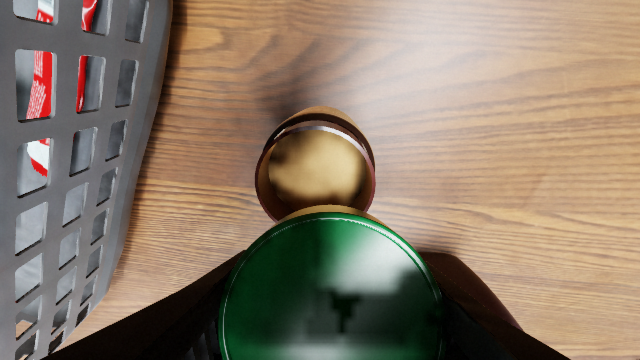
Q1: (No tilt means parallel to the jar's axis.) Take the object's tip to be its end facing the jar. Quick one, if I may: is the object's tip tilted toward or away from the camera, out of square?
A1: Away
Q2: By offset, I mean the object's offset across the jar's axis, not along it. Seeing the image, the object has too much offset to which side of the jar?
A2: The right
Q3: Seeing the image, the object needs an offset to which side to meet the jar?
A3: The left
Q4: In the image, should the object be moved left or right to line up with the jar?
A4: Left
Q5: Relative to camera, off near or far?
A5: Far
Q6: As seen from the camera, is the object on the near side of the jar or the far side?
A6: far
